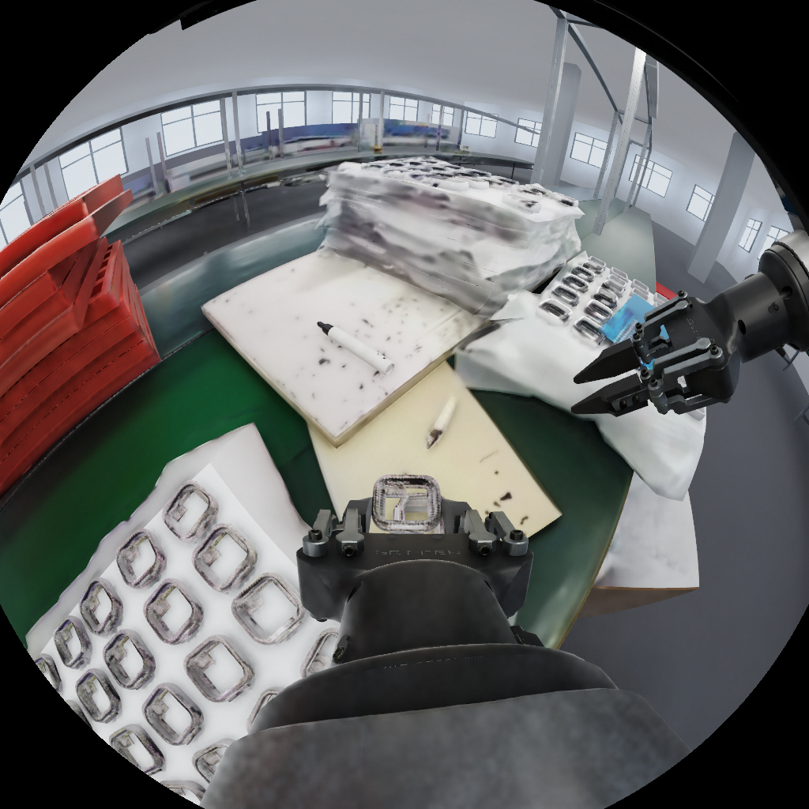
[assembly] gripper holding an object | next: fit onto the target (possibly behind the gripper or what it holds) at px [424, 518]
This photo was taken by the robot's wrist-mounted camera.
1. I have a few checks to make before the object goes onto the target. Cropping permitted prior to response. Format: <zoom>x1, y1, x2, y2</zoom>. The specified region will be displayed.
<zoom>300, 420, 480, 600</zoom>
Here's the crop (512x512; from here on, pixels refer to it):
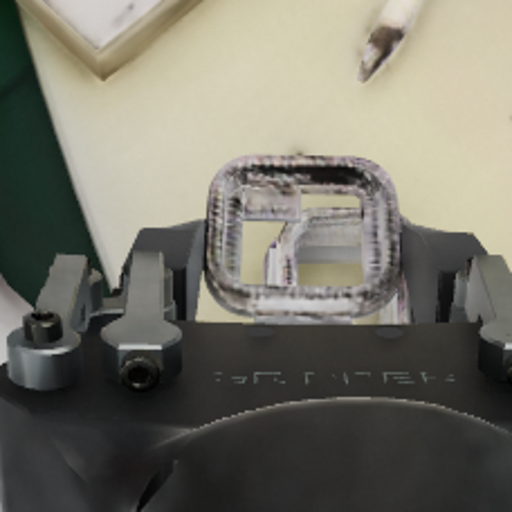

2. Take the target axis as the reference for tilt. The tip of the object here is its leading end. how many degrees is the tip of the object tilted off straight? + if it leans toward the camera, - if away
+4.9°

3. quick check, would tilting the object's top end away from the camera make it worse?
yes

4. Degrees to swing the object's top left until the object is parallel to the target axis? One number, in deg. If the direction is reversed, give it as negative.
-2.5

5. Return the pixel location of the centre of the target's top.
[351, 281]

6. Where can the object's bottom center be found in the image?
[302, 244]

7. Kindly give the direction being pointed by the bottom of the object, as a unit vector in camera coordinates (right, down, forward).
[-0.04, 0.71, 0.70]

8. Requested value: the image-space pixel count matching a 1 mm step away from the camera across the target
3.2

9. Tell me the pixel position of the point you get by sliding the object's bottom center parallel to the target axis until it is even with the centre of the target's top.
[296, 277]
